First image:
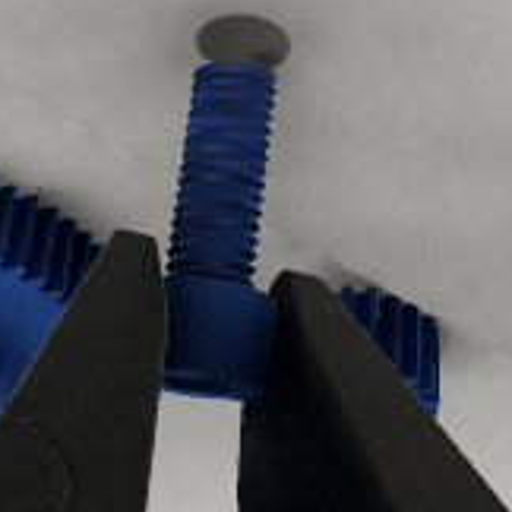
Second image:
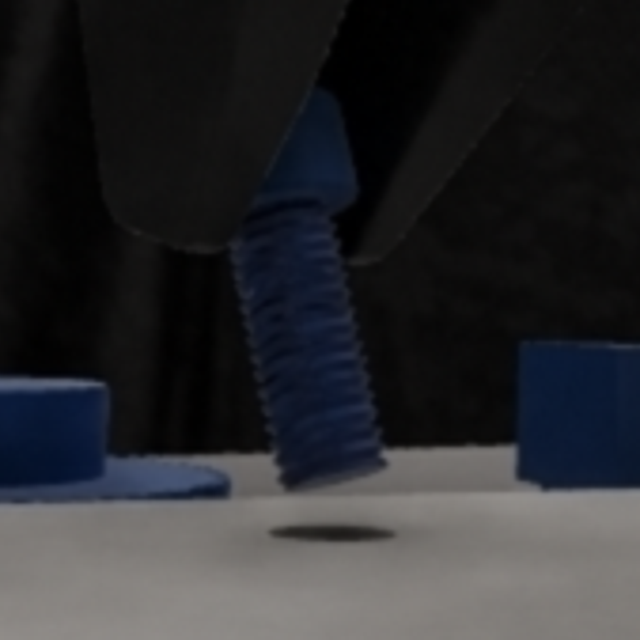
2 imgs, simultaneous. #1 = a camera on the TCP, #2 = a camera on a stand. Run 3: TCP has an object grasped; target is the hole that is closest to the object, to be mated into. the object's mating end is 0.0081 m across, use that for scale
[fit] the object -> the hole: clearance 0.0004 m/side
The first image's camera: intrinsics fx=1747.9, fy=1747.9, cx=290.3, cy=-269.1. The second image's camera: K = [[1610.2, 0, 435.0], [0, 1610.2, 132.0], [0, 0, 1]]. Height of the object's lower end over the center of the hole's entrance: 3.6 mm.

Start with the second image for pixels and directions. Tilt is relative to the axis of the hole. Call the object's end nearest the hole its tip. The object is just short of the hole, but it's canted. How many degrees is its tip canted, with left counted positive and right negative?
-14.0°
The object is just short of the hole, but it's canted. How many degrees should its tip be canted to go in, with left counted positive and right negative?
+14.0°
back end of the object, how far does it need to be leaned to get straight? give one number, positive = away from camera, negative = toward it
-11.1°
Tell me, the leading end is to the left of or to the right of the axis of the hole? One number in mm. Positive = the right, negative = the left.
0.1
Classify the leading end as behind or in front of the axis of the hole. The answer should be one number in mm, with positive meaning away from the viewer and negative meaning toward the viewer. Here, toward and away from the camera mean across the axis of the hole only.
0.5
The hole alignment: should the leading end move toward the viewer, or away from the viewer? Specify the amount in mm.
0.5 mm toward
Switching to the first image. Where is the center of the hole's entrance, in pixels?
(243, 45)
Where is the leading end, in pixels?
(235, 76)
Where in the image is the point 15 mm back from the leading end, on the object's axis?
(214, 234)
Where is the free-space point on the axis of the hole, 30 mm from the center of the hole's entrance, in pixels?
(216, 331)
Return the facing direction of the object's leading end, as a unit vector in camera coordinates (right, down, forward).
[0.11, -0.86, 0.50]
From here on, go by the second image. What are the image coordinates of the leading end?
(334, 479)
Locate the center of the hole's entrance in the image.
(332, 532)
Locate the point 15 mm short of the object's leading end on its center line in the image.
(292, 279)
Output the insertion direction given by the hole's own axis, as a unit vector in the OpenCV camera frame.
[-0.02, 0.99, -0.12]
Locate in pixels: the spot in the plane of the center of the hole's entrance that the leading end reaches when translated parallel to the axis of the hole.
(333, 531)
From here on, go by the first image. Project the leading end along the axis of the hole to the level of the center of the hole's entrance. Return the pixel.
(238, 46)
